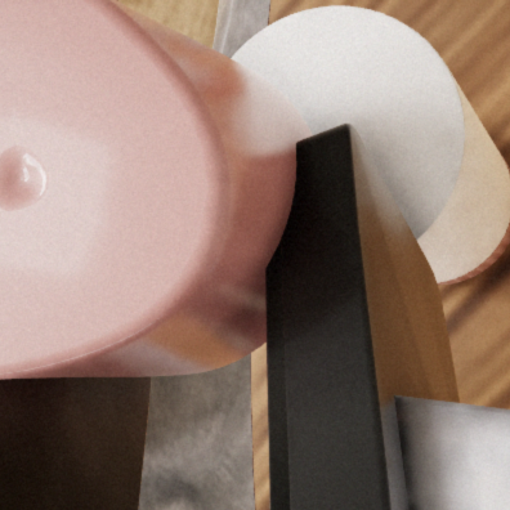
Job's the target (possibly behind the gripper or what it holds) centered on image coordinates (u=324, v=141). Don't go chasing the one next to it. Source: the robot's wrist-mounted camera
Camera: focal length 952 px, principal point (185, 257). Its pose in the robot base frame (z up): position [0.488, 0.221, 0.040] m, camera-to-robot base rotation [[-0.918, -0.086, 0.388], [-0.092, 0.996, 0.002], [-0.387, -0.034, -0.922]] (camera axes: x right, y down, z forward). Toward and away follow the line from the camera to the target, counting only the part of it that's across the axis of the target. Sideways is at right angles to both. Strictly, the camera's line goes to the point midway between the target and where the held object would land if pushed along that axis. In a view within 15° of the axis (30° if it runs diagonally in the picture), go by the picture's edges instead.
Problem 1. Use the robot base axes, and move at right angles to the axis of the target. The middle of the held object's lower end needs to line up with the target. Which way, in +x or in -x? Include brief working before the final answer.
Move down in the image ≈ -10.9 mm, along [0.27, 0.96, 0.00]
Move away from the camera ≈ -5.7 mm, along [0.96, -0.27, 0.00]
x: -10.9 × 0.27 + -5.7 × 0.96 = -8.4 mm
Answer: -x
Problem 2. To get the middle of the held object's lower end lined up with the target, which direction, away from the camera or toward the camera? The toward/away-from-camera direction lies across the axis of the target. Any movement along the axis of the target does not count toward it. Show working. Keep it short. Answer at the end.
Leading end at (174, 213), target at (324, 141)
Gap along the axis ≈ 15.6 mm
Pushed straight on, it lands at (235, 225)
Its miss has a component of 54.7 px away from the camera
Scale that way ≈ 9.52 px/mm
Offset = 54.7 / 9.52 = 5.7 mm
Answer: Toward
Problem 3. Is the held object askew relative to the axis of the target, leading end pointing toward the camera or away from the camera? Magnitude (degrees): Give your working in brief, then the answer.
Leading end at (174, 213)
20 mm back along its center line: (54, 186)
If it were straight, that would be at (56, 191)
The difference has a component of 3.1 px away from the camera
At about 12.94 px/mm, that's 3.1 / 12.94 = 0.2 mm
Its rear end leans asin(0.2 / 20) = 1° that way, so its leading end points toward the camera
Answer: Toward, 1°
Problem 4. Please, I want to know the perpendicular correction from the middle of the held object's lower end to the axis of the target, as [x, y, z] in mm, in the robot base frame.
[-8.4, -9.0, 0.0]
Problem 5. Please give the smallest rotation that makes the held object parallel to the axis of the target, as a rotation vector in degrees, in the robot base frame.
[-1, 0, 0]
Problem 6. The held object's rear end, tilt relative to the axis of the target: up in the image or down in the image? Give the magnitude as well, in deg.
Up, 1°
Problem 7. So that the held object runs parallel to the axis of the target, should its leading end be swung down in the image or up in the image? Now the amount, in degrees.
Up, 1°
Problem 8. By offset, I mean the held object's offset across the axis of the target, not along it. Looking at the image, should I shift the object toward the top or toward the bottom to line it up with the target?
Shift it toward the top of the image.
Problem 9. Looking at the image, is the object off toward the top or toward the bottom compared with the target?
It's off toward the bottom of the image.
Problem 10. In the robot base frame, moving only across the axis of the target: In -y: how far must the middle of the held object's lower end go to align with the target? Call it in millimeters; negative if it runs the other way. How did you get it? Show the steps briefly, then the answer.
Move down in the image ≈ -10.9 mm, along [0.27, 0.96, 0.00]
Move away from the camera ≈ -5.7 mm, along [0.96, -0.27, 0.00]
y: -10.9 × 0.96 + -5.7 × -0.27 = -8.9 mm
Answer: 8.9
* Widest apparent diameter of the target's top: 278 px
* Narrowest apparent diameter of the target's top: 261 px
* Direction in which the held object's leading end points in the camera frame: [0.39, 0.05, 0.92]
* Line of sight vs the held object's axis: 24°
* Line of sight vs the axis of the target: 17°
